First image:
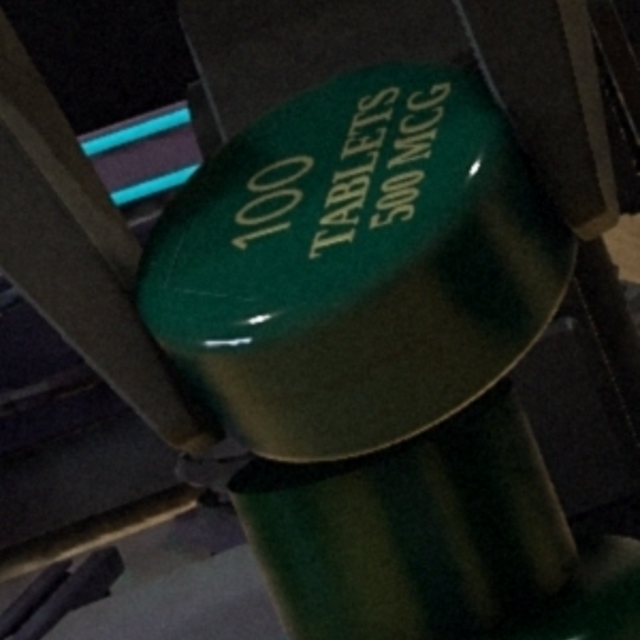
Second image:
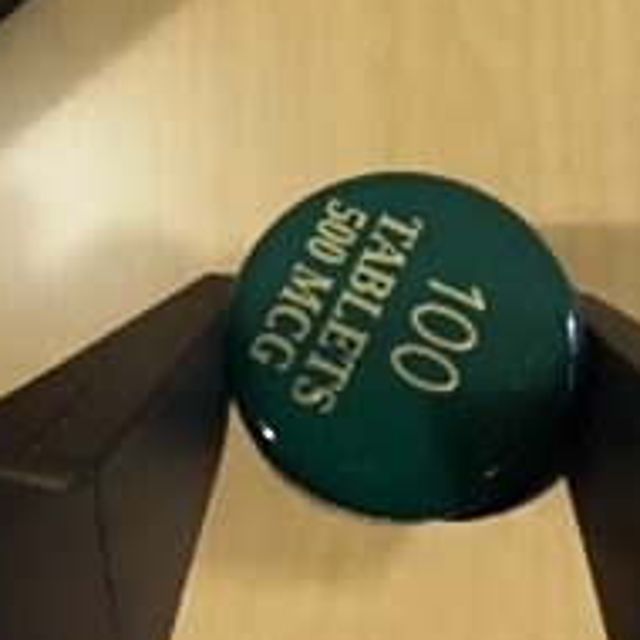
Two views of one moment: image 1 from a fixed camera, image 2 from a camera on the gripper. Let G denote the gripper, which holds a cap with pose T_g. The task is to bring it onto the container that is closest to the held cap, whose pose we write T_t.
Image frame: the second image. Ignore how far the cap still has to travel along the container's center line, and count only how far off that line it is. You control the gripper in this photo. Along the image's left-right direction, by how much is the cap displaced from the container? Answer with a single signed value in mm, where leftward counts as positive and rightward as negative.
+7.1 mm
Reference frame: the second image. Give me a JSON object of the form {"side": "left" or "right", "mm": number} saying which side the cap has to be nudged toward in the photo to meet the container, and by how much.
{"side": "right", "mm": 7.1}
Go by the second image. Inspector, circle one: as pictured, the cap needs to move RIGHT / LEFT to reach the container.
Right
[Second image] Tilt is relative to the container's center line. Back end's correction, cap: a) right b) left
b
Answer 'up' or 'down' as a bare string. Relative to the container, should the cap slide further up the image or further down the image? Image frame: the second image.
down
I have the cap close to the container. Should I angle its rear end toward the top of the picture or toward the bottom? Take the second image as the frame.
Bottom
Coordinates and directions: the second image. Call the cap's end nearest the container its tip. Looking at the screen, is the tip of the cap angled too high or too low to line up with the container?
Too low
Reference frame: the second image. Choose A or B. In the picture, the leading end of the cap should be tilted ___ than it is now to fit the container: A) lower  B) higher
B
